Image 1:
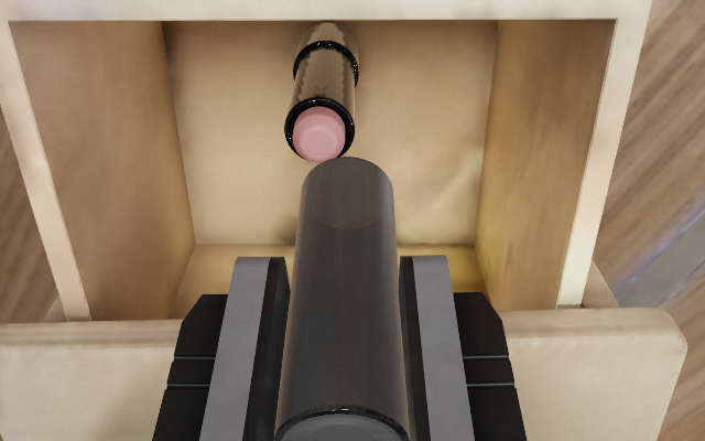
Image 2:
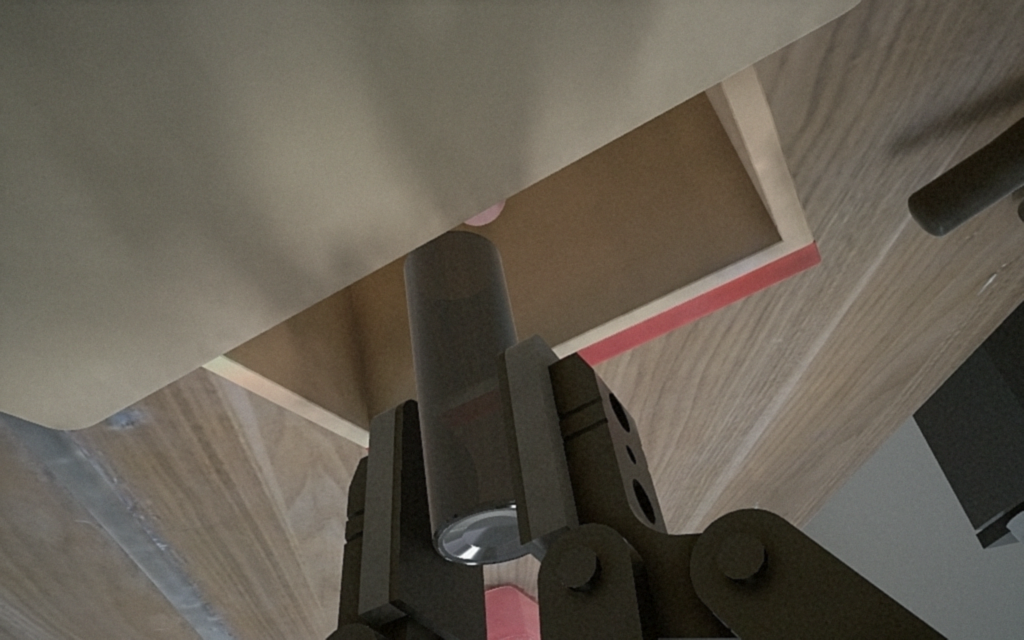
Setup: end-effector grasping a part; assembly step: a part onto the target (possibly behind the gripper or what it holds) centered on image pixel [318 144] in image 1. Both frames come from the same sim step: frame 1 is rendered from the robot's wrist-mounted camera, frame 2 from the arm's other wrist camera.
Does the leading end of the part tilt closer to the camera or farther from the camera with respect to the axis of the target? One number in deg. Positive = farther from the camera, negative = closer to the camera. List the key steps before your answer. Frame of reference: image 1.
If it were straight, the part would be seen about 29° from end-on
It's seen about 37° from end-on
Its back end leans 37 - 29 = 8° farther from the camera, so its leading end points closer to the camera
Answer: -8
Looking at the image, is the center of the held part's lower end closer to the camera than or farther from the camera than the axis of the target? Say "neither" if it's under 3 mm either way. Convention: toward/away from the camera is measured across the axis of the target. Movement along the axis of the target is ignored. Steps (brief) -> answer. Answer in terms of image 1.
Image 1: leading end at (347, 195), target at (318, 144)
Image 2: leading end at (452, 267), target at (480, 212)
Let g be the gap along the axis, d the offset away from image 1's camera, and s the offset to the right in image 1
s ≈ 6.5 mm
In image 1 it looks 9.5 mm out along the axis: 0.42 g + 0.9 d - 0.05 s = 9.5
In image 2 it looks 8.7 mm out along the axis: 0.75 g - 0.64 d + 0.19 s = 8.7
Solving: g = 13.8 mm, d = 4.5 mm
Answer: farther
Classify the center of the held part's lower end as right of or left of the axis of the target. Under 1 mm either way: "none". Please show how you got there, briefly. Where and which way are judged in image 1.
Leading end at (347, 195), target at (318, 144)
Gap along the axis ≈ 13.7 mm
Pushed straight on, it lands at (347, 164)
Its miss has a component of 29.8 px right
Scale that way ≈ 4.58 px/mm
Offset = 29.8 / 4.58 = 6.5 mm
Answer: right
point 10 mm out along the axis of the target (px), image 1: (316, 165)
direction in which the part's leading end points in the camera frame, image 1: [0.01, -0.63, 0.78]
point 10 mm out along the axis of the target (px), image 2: (489, 250)
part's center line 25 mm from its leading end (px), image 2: (469, 369)
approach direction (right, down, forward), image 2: [-0.20, -0.80, 0.56]
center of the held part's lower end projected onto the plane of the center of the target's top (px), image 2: (441, 214)
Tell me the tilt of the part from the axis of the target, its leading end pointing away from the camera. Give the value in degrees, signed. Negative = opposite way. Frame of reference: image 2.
7
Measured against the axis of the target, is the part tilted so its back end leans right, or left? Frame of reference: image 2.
left
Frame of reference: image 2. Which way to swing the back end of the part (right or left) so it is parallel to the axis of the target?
right
